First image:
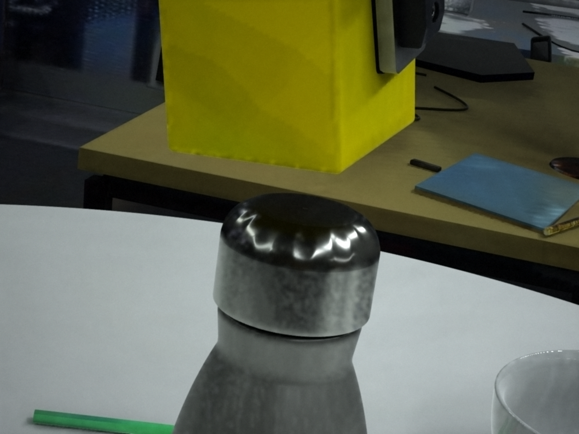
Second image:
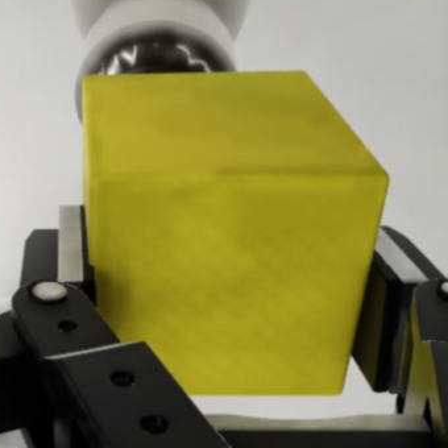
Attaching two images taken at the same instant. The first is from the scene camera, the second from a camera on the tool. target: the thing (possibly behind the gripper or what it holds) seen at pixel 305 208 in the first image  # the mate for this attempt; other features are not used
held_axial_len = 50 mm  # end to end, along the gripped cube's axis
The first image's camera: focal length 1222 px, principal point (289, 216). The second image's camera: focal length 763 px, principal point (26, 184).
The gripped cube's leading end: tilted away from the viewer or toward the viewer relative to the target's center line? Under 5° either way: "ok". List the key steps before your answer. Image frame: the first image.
If it were straight, the gripped cube would be seen about 76° from end-on
It's seen about 73° from end-on
Its tail end leans 76 - 73 = 3° toward the viewer, so its leading end points away from the viewer
Answer: ok
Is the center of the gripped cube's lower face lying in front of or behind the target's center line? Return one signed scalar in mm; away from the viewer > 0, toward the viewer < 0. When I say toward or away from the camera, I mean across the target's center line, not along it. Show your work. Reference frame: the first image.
The first image: leading end at (295, 137), target at (305, 208)
The second image: leading end at (186, 168), target at (154, 115)
Let g be the gap along the axis, d the offset away from the first image's camera, and s the offset to the right in the first image
s ≈ -5.4 mm
In the first image it looks 18.4 mm out along the axis: 0.96 g + 0.29 d = 18.4
In the second image it looks 12.5 mm out along the axis: 0.51 g + 0.79 d + 0.35 s = 12.5
Solving: g = 17.0 mm, d = 7.3 mm
Answer: 7.3
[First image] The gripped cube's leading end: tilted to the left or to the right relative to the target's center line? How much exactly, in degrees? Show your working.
Leading end at (295, 137)
30 mm back along its center line: (291, 25)
If it were straight, that would be at (310, 25)
The difference has a component of 18.5 px to the left
At about 3.88 px/mm, that's 18.5 / 3.88 = 4.8 mm
Its tail end leans asin(4.8 / 30) = 9° that way, so its leading end points to the right
Answer: right, 9°
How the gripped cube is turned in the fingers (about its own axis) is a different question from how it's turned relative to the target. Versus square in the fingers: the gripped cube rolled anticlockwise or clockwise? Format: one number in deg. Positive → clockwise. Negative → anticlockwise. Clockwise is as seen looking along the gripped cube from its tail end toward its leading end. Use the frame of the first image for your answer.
0
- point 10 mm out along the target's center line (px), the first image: (310, 172)
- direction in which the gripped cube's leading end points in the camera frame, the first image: [0.03, 0.93, 0.36]
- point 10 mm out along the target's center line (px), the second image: (154, 136)
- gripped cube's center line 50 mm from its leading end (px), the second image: (226, 296)
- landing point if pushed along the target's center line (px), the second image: (185, 130)
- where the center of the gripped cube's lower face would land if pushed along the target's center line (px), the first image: (286, 197)
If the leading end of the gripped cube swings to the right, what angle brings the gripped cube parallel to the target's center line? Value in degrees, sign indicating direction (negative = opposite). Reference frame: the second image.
7
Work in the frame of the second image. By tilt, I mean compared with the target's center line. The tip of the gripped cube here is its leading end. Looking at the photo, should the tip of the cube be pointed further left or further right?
It should be pointed further right.
